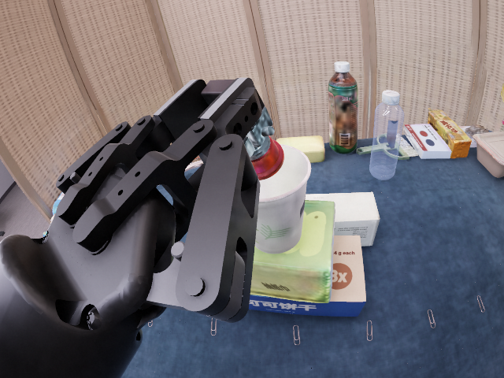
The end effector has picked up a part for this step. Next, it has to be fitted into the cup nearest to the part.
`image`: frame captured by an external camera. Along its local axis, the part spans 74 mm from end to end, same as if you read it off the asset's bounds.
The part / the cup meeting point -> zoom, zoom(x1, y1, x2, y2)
zoom(160, 30, 370, 240)
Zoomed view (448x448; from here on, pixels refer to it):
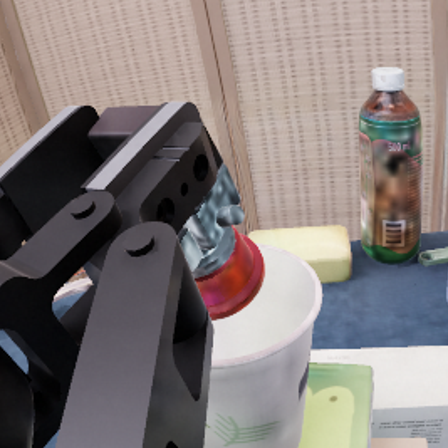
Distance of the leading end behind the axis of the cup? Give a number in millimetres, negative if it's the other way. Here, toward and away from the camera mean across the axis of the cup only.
+1
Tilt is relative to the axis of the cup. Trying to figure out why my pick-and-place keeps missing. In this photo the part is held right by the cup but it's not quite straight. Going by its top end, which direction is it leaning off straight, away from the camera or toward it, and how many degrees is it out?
Toward the camera, 18°
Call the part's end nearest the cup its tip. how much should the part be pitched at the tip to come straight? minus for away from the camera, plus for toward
+18°
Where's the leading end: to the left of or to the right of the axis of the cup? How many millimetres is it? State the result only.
left, 1 mm
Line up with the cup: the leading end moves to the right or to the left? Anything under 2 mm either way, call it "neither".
neither
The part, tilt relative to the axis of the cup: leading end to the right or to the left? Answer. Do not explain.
right
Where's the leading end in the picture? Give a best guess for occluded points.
(217, 279)
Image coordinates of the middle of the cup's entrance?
(223, 295)
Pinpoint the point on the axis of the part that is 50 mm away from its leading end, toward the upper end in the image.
(164, 186)
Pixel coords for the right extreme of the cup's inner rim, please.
(312, 277)
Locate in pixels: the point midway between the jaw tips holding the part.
(127, 144)
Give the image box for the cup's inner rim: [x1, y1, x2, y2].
[134, 246, 313, 359]
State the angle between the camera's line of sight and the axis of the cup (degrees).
54°
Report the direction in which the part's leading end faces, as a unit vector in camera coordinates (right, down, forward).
[0.35, 0.46, 0.82]
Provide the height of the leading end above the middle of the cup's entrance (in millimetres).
7 mm
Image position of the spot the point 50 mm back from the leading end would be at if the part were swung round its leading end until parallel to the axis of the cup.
(190, 153)
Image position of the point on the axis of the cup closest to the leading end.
(220, 280)
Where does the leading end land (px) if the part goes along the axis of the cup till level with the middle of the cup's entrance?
(221, 294)
